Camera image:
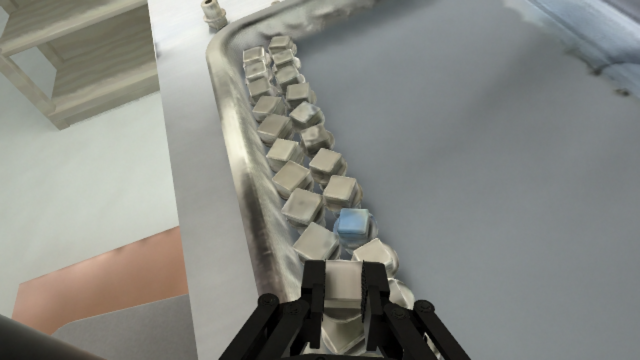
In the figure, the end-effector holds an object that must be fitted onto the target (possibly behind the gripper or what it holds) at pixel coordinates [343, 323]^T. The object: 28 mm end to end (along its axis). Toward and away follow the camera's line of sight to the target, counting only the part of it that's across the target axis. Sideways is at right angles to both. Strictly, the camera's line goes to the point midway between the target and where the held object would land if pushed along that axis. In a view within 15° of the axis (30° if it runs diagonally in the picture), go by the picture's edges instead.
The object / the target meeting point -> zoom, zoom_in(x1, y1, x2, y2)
zoom_in(260, 220, 400, 360)
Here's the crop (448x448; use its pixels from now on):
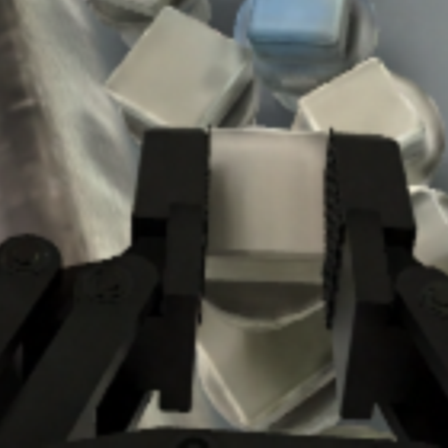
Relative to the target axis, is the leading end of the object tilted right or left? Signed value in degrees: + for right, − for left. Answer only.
-11
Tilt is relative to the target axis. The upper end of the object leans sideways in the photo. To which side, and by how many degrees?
Right, 11°
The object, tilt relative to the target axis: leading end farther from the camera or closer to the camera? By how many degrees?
Farther, 7°
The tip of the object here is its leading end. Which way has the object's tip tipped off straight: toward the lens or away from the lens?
Away from the lens, by 7°.
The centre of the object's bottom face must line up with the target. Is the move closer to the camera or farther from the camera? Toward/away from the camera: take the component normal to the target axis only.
Closer
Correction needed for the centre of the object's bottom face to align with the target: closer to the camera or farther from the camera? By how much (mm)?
Closer, 3.4 mm
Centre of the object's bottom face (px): [255, 266]
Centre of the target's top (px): [266, 330]
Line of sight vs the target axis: 21°
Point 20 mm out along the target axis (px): [242, 282]
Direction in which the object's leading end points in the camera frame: [-0.01, 0.60, 0.80]
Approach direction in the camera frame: [0.21, 0.61, 0.77]
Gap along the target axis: 15.1 mm
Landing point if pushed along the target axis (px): [272, 302]
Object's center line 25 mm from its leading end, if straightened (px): [221, 196]
